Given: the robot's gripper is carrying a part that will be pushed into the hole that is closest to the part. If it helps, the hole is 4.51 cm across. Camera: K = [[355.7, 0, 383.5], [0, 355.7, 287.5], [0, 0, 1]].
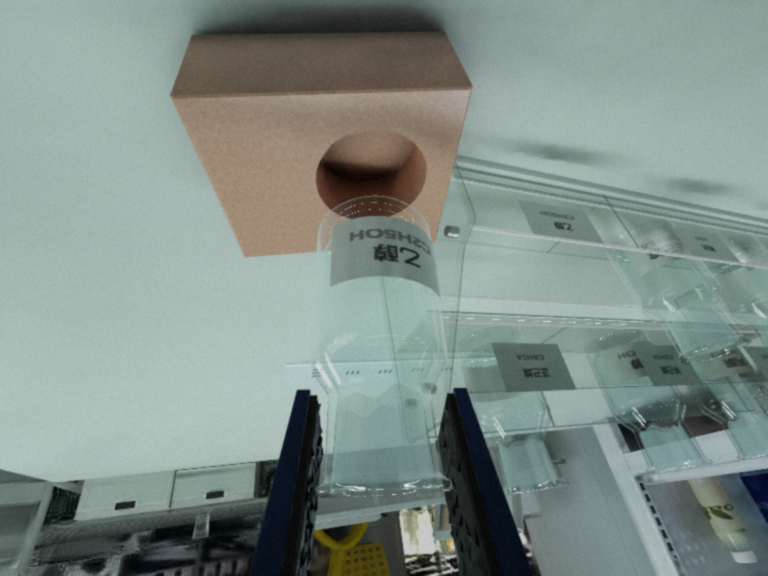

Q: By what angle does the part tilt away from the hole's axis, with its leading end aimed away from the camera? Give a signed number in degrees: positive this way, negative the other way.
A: 0

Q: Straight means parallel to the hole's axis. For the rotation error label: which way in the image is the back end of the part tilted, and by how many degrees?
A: Left, 5°

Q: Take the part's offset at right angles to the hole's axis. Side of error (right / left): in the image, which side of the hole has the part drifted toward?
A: Left

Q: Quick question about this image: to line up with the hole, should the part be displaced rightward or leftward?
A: It should be displaced rightward.

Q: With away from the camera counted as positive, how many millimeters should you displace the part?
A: -9 mm
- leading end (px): (373, 235)
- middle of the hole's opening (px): (371, 181)
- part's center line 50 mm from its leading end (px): (378, 354)
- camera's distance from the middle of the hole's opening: 15.1 cm
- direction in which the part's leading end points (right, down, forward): [-0.04, -0.84, 0.53]
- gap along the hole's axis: 20 mm
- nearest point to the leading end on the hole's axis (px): (377, 217)
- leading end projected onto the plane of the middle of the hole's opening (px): (368, 199)
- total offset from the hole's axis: 10 mm
